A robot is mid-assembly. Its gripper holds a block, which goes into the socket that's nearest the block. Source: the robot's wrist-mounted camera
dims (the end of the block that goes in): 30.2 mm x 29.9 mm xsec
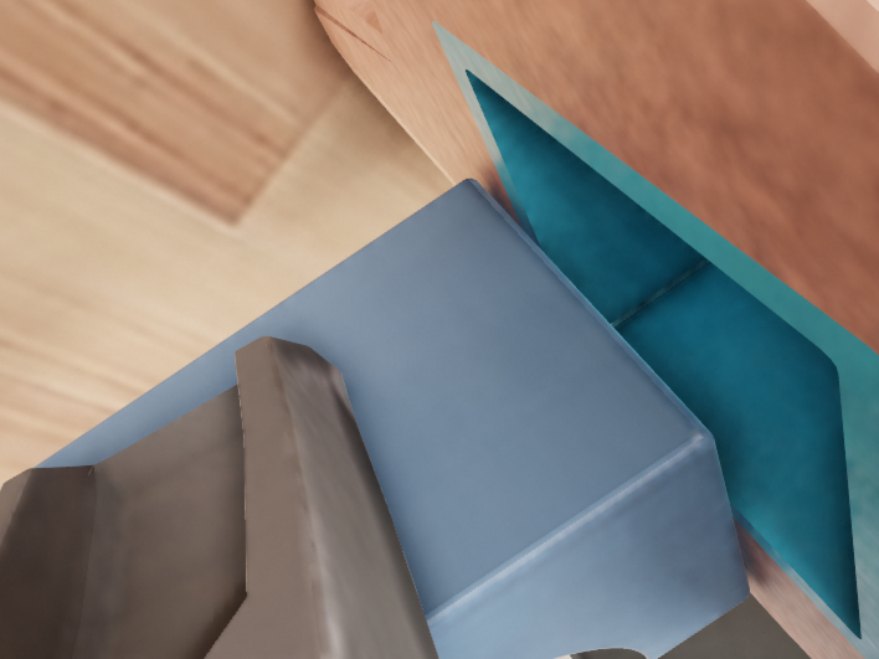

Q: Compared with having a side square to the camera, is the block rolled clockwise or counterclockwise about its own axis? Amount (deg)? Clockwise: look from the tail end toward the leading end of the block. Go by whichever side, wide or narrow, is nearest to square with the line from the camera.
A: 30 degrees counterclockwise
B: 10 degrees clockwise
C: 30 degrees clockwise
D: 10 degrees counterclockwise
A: A
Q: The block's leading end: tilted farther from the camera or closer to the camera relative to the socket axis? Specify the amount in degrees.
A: closer, 1 degree
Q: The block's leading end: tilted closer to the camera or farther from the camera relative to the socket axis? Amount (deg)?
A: closer, 1 degree
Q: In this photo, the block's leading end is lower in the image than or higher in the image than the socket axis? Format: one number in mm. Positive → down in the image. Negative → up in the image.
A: +0.2
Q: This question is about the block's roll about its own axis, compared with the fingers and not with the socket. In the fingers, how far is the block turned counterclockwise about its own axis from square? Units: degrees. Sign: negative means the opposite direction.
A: -5
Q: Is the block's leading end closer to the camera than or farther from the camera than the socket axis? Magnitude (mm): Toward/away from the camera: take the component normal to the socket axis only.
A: farther, 17.7 mm
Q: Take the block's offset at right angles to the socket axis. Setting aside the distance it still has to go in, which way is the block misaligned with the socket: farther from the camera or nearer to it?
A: Farther
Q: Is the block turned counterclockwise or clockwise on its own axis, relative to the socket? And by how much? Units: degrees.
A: clockwise, 4 degrees
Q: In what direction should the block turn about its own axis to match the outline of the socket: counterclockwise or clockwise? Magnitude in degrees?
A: counterclockwise, 4 degrees
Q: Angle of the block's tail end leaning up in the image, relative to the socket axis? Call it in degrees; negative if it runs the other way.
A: +1
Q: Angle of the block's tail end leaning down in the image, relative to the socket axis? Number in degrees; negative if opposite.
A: -1
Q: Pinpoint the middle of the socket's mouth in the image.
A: [659, 350]
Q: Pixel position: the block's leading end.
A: [615, 386]
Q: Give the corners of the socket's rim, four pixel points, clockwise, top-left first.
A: [462, 65], [839, 363], [861, 642], [582, 344]
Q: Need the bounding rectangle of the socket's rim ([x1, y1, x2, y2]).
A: [462, 65, 861, 642]
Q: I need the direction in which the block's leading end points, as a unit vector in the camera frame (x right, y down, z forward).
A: [0.83, -0.56, 0.01]
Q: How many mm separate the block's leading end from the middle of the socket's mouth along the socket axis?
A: 0.5 mm
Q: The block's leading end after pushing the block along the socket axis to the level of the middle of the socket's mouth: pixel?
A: [620, 382]
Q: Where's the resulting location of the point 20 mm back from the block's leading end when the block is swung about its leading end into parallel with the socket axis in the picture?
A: [414, 525]
